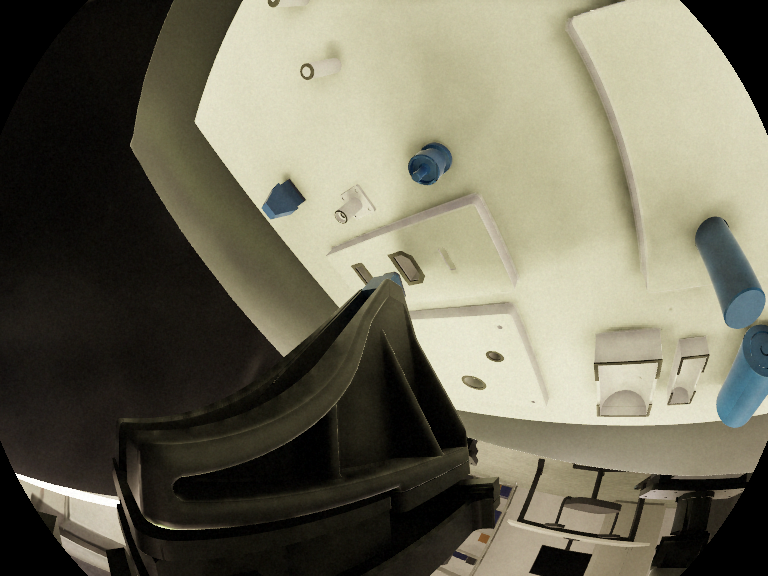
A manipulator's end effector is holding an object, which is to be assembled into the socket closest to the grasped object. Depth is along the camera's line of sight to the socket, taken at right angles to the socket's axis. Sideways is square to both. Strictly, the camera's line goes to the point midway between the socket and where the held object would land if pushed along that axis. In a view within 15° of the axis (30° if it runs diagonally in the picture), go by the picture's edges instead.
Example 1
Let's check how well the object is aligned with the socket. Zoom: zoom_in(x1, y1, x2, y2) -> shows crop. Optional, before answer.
zoom_in(360, 210, 460, 310)
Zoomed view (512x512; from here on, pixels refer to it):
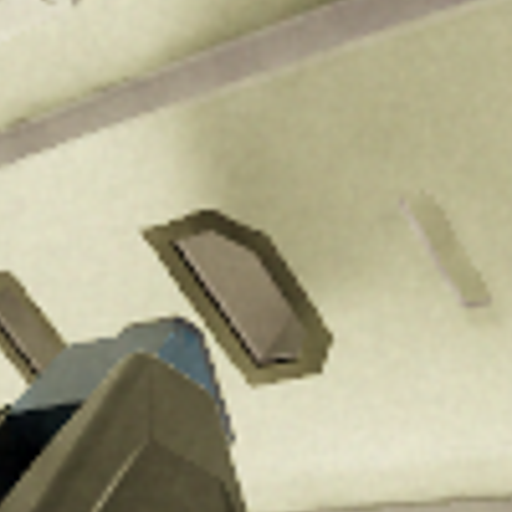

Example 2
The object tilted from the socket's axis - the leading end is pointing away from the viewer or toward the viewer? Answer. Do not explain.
Away

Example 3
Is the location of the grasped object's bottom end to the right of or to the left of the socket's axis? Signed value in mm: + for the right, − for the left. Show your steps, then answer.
Leading end at (184, 390), socket at (246, 299)
Gap along the axis ≈ 14.9 mm
Pushed straight in, it lands at (248, 300)
Its miss has a component of 2.3 px to the right
Scale that way ≈ 9.12 px/mm
Offset = 2.3 / 9.12 = 0.3 mm
Answer: 0.3

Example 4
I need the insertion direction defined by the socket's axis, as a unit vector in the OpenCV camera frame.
[0.49, -0.67, 0.56]

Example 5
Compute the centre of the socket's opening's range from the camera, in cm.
16.0 cm

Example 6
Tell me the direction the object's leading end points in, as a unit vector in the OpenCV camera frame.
[0.33, -0.40, 0.85]

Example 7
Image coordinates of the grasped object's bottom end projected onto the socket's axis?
(182, 389)
